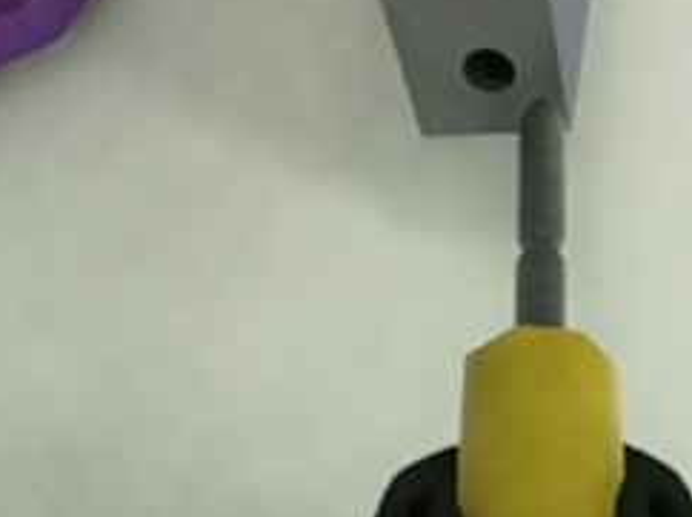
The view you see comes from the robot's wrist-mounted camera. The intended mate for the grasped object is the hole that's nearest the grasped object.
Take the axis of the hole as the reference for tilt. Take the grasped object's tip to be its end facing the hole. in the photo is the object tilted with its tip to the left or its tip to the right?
left
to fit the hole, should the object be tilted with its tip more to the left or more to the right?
right
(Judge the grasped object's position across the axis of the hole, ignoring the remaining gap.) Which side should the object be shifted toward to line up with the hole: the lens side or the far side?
the lens side
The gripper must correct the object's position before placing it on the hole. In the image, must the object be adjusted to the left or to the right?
To the left
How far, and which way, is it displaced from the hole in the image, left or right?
7.7 mm right
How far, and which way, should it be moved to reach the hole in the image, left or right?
7.7 mm left
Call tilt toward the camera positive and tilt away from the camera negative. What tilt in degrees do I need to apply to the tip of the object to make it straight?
+11°
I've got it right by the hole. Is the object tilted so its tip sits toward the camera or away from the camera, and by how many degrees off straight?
Tip away from the camera, 11°
